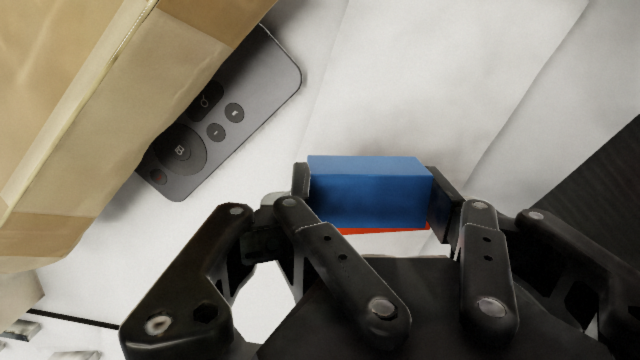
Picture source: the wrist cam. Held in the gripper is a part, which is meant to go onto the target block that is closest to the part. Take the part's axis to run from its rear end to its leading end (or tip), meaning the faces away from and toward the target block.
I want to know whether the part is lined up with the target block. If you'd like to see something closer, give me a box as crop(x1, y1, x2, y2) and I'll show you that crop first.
crop(230, 40, 500, 310)
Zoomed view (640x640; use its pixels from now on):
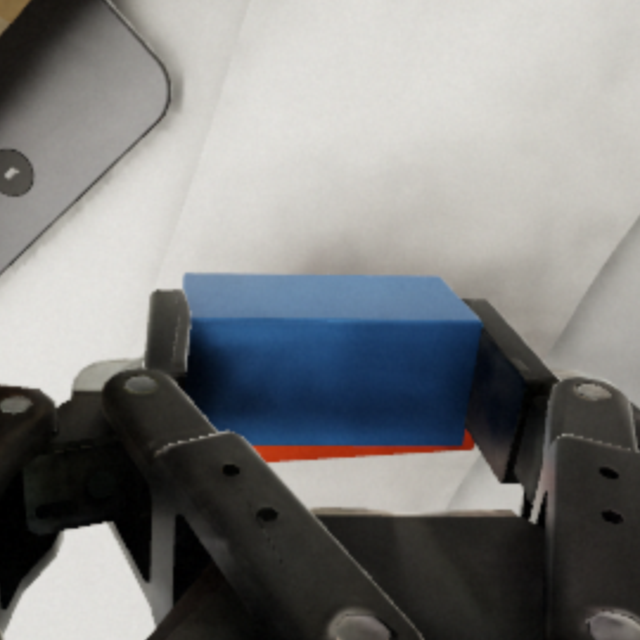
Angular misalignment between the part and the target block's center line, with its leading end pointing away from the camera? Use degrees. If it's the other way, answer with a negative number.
4
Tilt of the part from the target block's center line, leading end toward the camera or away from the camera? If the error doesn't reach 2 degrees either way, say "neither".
Away
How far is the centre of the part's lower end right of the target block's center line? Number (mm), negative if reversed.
-10.9
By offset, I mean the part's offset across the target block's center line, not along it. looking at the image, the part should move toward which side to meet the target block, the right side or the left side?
the right side
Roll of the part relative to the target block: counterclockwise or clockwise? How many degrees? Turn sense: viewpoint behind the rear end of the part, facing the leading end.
Clockwise, 11 degrees
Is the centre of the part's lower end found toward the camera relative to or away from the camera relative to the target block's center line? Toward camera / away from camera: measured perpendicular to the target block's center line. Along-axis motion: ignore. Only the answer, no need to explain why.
Toward
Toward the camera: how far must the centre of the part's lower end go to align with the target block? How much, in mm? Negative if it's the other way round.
-27.5
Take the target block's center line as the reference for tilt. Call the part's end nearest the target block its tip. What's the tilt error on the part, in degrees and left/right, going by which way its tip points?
10° left
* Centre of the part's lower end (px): (308, 330)
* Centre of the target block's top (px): (353, 414)
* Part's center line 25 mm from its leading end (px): (325, 377)
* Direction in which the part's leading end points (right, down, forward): [-0.03, -0.38, 0.92]
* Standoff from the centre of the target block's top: 7.5 mm
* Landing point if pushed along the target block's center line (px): (309, 316)
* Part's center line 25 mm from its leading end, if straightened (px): (304, 385)
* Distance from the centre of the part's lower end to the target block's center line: 29.6 mm
